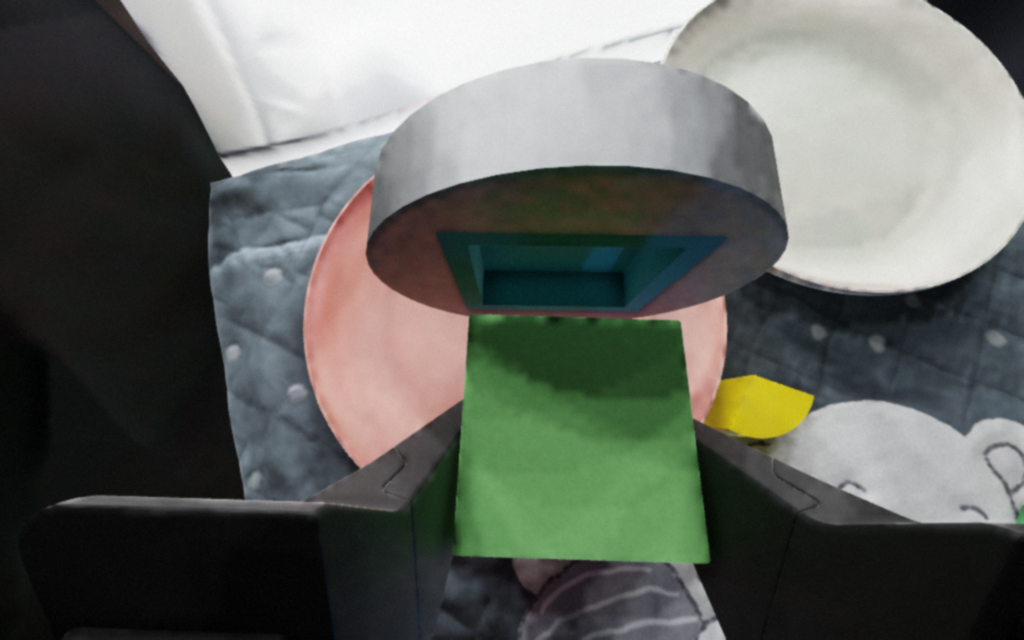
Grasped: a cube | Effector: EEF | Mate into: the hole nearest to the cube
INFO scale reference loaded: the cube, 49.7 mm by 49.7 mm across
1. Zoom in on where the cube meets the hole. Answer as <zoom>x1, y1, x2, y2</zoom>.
<zoom>340, 170, 810, 640</zoom>
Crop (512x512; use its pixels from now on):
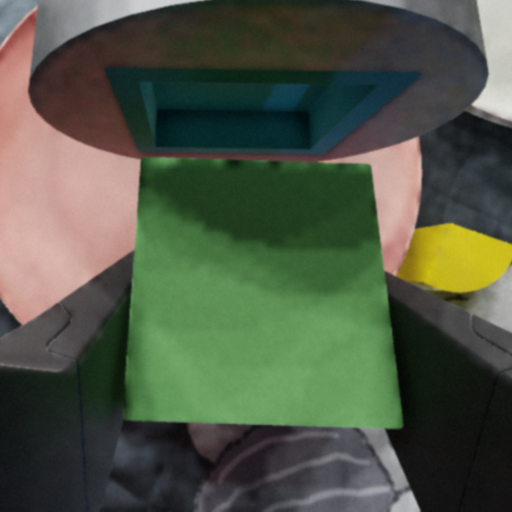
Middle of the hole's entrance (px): (242, 122)
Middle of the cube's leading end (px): (241, 191)
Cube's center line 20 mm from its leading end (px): (242, 267)
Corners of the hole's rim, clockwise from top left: (138, 81), (378, 85), (310, 149), (155, 147)
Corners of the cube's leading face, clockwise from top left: (140, 155), (372, 162), (307, 214), (154, 209)
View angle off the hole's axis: 70.9°
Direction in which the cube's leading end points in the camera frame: [0.03, -0.94, 0.34]
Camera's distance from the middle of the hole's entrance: 11.6 cm
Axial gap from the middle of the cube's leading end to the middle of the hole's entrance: 17.9 mm
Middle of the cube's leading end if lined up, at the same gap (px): (244, 188)
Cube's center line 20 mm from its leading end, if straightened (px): (242, 267)
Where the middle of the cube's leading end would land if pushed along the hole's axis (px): (240, 127)
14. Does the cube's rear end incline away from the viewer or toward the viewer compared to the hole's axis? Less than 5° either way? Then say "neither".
Toward
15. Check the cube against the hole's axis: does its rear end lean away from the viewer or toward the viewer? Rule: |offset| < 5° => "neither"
Toward
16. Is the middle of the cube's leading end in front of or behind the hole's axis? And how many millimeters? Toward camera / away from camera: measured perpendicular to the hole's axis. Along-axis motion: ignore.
4.2 mm behind
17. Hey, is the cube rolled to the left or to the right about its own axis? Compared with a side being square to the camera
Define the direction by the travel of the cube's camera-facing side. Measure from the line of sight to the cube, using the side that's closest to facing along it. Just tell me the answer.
Right
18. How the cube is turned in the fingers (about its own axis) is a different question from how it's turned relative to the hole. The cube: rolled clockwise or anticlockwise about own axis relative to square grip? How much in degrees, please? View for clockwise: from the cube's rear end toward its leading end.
0.6° clockwise
